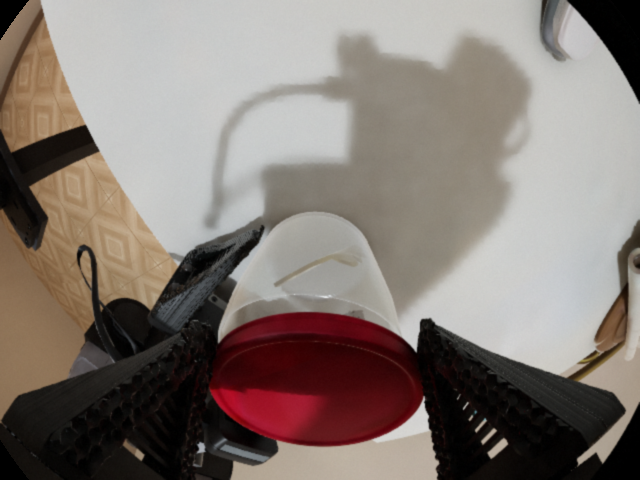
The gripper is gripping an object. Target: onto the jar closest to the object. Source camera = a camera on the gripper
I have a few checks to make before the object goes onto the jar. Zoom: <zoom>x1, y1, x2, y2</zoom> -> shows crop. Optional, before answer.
<zoom>120, 170, 430, 480</zoom>
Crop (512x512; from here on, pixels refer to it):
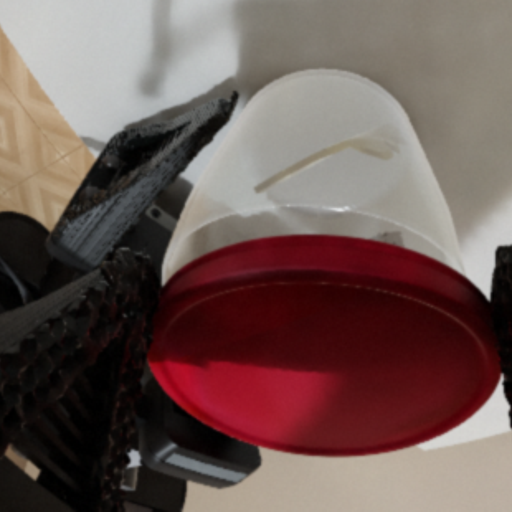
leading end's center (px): (323, 365)
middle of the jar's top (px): (312, 314)
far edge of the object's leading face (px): (317, 434)
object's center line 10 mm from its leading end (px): (321, 394)
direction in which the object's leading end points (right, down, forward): [0.05, -0.39, 0.92]
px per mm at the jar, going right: 3.4
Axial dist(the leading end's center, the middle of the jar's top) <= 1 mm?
no
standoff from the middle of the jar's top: 15 mm
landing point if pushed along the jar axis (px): (325, 322)
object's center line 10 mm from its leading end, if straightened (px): (321, 396)
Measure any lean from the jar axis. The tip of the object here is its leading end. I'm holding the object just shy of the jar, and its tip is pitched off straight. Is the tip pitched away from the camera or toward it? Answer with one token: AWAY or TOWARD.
AWAY
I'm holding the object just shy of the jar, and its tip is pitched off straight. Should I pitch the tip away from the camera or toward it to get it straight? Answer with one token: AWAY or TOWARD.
TOWARD
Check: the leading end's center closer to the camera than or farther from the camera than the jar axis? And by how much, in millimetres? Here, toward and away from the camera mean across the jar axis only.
farther, 4 mm
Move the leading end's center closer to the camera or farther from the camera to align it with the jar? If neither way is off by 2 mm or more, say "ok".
closer
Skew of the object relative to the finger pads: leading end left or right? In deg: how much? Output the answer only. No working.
right, 4°
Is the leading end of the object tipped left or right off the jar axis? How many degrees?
right, 1°
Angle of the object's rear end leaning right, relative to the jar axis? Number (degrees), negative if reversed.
-1
